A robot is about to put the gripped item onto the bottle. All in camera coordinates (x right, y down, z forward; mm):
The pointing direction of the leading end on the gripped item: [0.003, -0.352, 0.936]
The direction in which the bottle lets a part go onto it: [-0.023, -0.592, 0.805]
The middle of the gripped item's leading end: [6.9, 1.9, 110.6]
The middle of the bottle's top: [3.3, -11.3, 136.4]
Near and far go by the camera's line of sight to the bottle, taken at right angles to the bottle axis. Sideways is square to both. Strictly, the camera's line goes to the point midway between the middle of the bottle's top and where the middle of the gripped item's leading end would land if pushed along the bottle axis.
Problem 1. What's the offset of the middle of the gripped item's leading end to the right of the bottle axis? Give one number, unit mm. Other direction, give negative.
3.5
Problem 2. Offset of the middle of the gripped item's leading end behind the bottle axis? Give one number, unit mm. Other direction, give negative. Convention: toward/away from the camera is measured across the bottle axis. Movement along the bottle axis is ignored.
-4.3
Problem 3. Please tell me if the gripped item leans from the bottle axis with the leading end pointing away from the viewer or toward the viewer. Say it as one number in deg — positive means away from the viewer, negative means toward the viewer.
16
